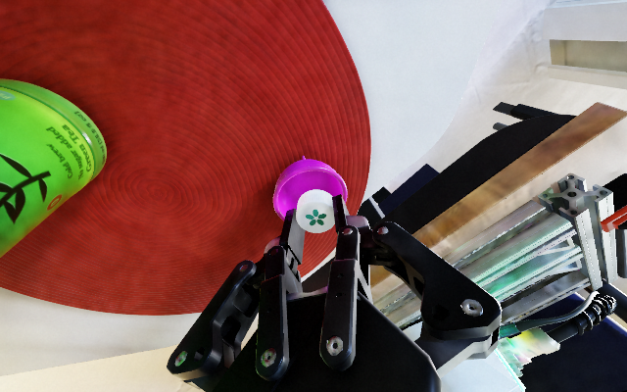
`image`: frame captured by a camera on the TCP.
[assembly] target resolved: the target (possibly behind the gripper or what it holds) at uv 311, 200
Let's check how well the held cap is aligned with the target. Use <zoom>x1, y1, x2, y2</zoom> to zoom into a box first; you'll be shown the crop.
<zoom>250, 150, 400, 300</zoom>
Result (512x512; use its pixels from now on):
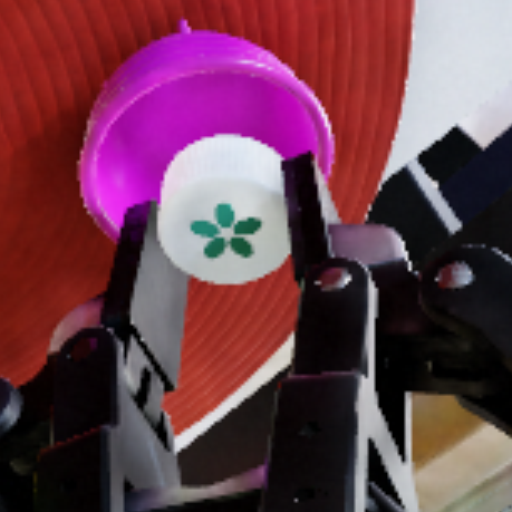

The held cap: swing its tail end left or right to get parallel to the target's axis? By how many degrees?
11.3° right

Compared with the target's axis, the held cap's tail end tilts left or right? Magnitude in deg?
11.3° left

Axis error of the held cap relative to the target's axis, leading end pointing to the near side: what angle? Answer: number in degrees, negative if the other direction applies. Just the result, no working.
-6.5

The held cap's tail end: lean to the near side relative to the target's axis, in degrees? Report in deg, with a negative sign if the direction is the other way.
+6.5

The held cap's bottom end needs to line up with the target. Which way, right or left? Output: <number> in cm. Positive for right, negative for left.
-0.27

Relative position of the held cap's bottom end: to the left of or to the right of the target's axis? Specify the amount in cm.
0.27 cm right

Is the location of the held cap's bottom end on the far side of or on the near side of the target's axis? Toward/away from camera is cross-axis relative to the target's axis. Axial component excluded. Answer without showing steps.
Far side
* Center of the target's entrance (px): x=210, y=173
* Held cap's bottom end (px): x=228, y=189
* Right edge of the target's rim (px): x=321, y=138
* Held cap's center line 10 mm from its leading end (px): x=227, y=216
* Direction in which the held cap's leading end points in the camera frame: [0.03, -0.53, 0.84]
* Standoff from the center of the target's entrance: 0.57 cm
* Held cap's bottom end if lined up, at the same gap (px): x=215, y=188
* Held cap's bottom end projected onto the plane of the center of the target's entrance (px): x=223, y=174
